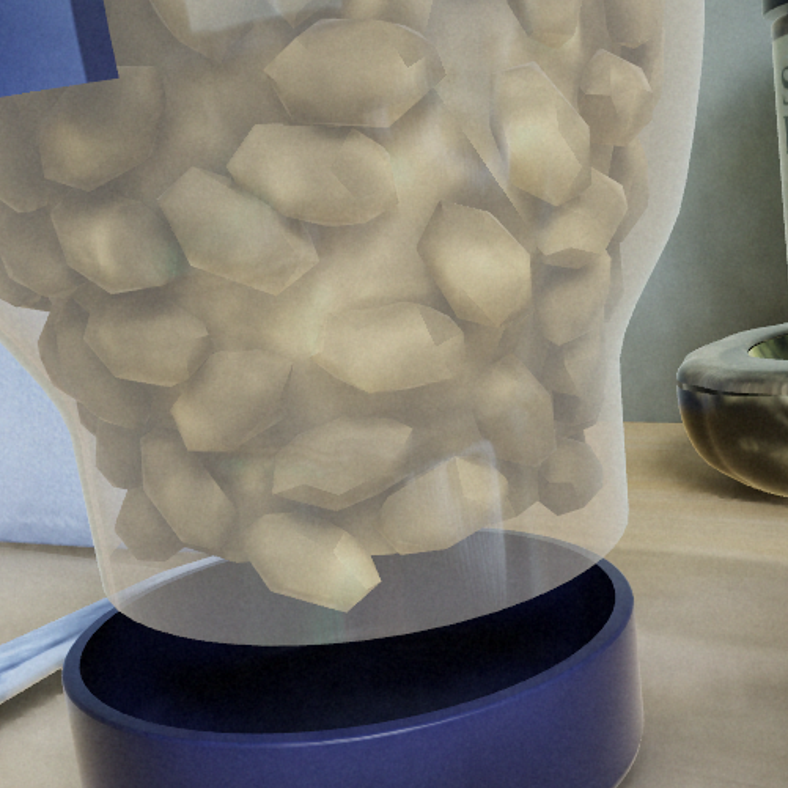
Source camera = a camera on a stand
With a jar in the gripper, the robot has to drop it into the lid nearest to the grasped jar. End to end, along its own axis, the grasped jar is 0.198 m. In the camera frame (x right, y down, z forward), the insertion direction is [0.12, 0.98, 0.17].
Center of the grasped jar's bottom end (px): (366, 530)
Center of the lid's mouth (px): (350, 609)
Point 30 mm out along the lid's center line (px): (316, 359)
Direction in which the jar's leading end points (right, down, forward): [0.12, 0.97, 0.22]
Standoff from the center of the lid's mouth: 8.9 mm
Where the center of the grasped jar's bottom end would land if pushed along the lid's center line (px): (375, 602)
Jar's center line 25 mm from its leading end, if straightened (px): (339, 321)
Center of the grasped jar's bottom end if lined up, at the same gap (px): (340, 537)

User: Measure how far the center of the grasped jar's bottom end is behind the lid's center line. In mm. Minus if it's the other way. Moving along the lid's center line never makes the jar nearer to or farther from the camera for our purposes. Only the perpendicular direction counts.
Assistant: 1.3

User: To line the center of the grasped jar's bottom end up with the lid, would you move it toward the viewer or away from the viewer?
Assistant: Toward

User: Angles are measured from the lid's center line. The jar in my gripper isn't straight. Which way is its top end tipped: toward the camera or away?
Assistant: Toward the camera.

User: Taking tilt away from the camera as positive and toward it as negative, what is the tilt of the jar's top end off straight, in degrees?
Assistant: -3°
